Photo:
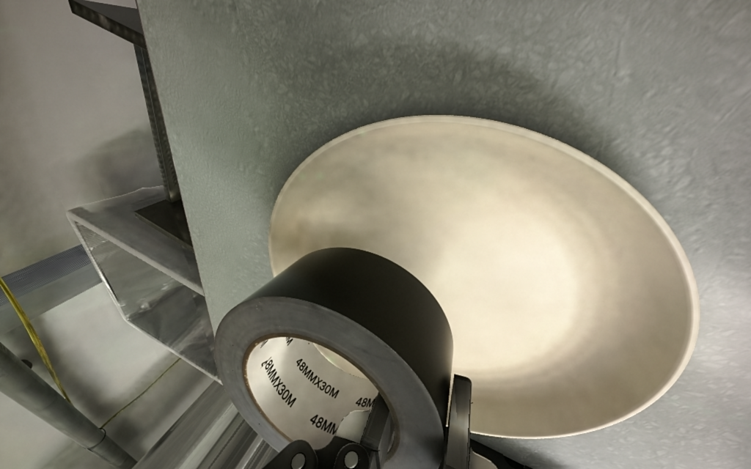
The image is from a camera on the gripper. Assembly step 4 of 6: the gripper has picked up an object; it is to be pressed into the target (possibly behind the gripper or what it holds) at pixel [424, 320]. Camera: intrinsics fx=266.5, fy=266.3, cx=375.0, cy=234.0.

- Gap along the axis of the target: 26.6 mm
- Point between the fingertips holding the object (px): (427, 381)
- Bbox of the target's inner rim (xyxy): [272, 122, 689, 436]
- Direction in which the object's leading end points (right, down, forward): [0.32, -0.35, 0.88]
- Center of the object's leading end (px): (356, 332)
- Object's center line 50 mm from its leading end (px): (315, 405)

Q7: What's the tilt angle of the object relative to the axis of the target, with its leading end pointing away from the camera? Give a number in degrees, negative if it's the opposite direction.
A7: 10.0

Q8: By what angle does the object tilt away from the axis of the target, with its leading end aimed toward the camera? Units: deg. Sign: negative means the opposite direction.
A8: -10.0

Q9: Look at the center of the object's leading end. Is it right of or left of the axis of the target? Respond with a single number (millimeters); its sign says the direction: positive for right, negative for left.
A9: -35.7

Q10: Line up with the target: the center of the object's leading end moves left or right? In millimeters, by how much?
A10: Right, 35.7 mm
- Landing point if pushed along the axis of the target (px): (373, 302)
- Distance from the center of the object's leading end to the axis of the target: 36.4 mm
